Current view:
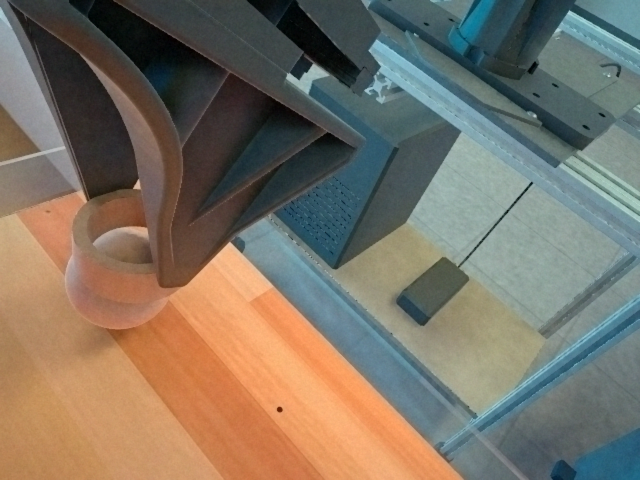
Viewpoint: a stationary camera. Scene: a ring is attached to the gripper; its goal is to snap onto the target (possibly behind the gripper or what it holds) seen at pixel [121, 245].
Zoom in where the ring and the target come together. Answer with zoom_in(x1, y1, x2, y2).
zoom_in(40, 160, 230, 350)
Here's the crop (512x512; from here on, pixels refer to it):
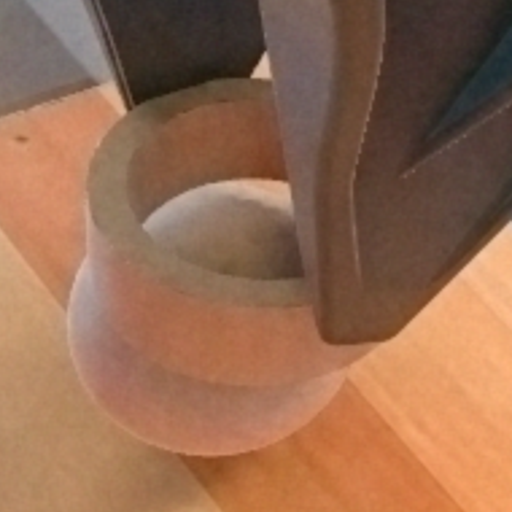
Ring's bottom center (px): (259, 263)
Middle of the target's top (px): (220, 231)
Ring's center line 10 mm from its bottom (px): (263, 212)
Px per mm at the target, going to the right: 7.7
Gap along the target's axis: 3.1 mm
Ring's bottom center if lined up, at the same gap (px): (220, 216)
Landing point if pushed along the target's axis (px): (258, 277)
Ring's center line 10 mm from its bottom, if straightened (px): (261, 214)
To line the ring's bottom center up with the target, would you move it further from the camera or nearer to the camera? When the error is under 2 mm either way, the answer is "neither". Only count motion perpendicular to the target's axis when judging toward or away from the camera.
Further
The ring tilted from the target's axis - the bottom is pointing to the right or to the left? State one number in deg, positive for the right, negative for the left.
-2
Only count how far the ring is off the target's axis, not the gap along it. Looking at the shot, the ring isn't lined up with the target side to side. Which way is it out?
Right
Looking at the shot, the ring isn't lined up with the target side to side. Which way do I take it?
Left
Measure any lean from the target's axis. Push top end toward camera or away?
toward
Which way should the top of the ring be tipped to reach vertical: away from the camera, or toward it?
toward
